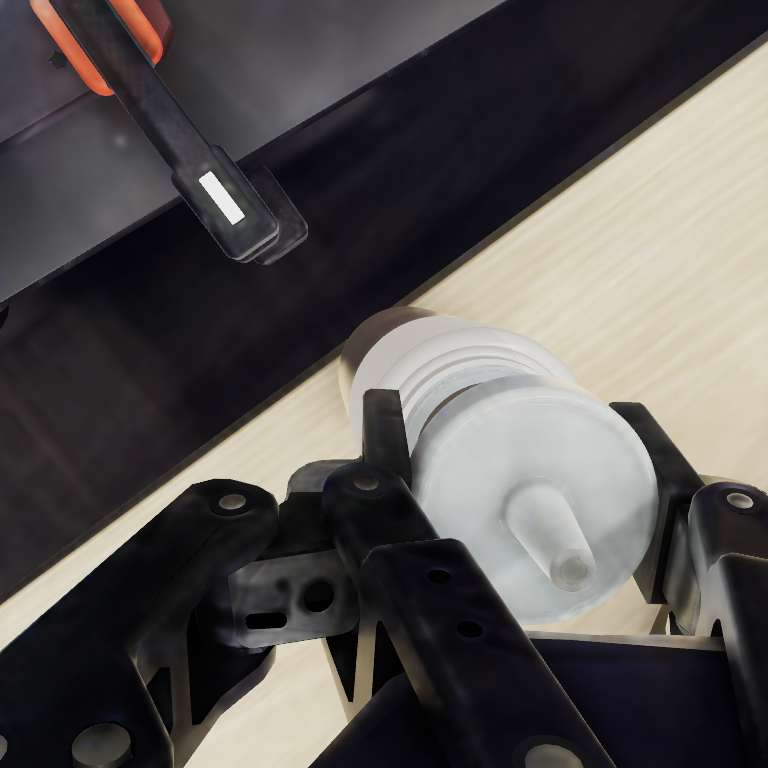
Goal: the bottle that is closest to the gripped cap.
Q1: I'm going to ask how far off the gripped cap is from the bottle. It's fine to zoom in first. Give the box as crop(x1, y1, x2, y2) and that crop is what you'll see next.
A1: crop(320, 270, 730, 680)
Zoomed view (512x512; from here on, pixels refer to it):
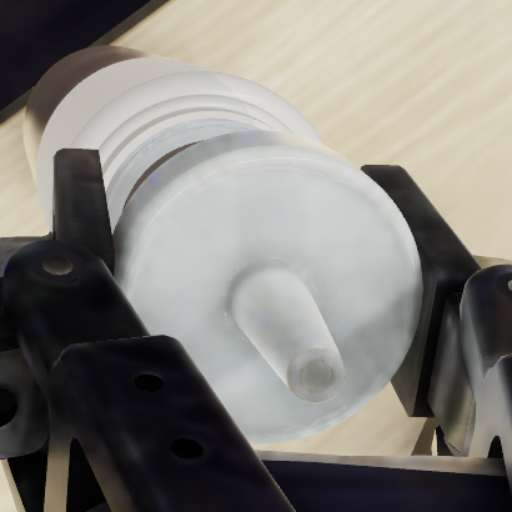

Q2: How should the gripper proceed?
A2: Swing the gripped cap's tail end 2° to the right and 4° toward the top of the picture, pivoting on its leading end. Shift the gripped cap 1.1 mm to the left and 1.2 mm toward the top of the picture. Then push it straight on.
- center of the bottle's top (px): (216,237)
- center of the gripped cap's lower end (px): (253,274)
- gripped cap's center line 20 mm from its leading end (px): (287,328)
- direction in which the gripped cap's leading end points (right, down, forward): [-0.05, -0.19, 0.98]
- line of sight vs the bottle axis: 17°
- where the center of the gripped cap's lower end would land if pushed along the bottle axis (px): (223,245)
